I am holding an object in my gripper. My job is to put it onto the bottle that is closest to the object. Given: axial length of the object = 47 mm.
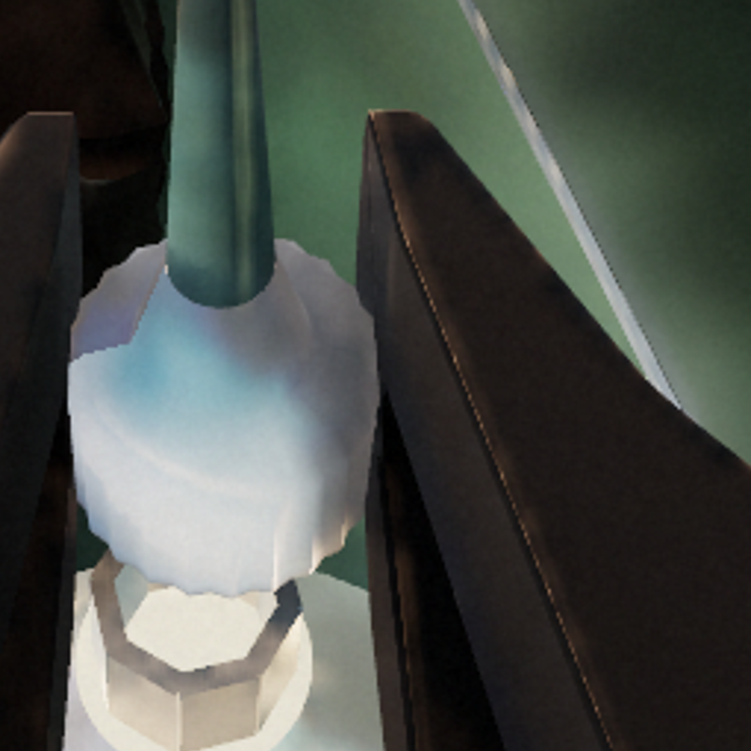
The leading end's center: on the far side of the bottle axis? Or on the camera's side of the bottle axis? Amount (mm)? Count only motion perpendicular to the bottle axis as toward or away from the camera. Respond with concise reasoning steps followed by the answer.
Leading end at (223, 455), bottle at (195, 593)
Gap along the axis ≈ 14.9 mm
Pushed straight on, it lands at (218, 588)
Its miss has a component of 5.2 px away from the camera
Scale that way ≈ 16.29 px/mm
Offset = 5.2 / 16.29 = 0.3 mm
Final answer: far side, 0.3 mm
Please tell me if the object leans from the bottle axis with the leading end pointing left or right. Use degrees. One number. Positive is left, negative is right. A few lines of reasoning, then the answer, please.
Leading end at (223, 455)
30 mm back along its center line: (217, 110)
If it were straight, that would be at (235, 98)
The difference has a component of 17.9 px left
At about 23.06 px/mm, that's 17.9 / 23.06 = 0.8 mm
Its rear end leans asin(0.8 / 30) = 2° that way, so its leading end points right
Final answer: -2
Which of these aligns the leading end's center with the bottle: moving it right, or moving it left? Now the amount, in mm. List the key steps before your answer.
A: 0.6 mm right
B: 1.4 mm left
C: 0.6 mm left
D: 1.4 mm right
Leading end at (223, 455), bottle at (195, 593)
Gap along the axis ≈ 14.9 mm
Pushed straight on, it lands at (218, 588)
Its miss has a component of 23.4 px right
Scale that way ≈ 17.29 px/mm
Offset = 23.4 / 17.29 = 1.4 mm
Final answer: B
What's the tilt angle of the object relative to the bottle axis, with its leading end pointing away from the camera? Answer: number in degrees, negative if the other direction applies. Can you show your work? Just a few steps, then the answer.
Leading end at (223, 455)
30 mm back along its center line: (217, 110)
If it were straight, that would be at (235, 98)
The difference has a component of 12.3 px towards the camera
At about 18.09 px/mm, that's 12.3 / 18.09 = 0.7 mm
Its rear end leans asin(0.7 / 30) = 1° that way, so its leading end points away from the camera
Final answer: +1
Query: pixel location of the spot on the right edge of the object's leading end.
(377, 457)
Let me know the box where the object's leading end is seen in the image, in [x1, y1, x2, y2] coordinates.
[69, 322, 376, 602]
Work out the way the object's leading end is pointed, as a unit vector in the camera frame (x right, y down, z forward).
[0.01, 0.69, 0.72]
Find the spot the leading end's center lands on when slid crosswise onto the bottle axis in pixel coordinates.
(197, 460)
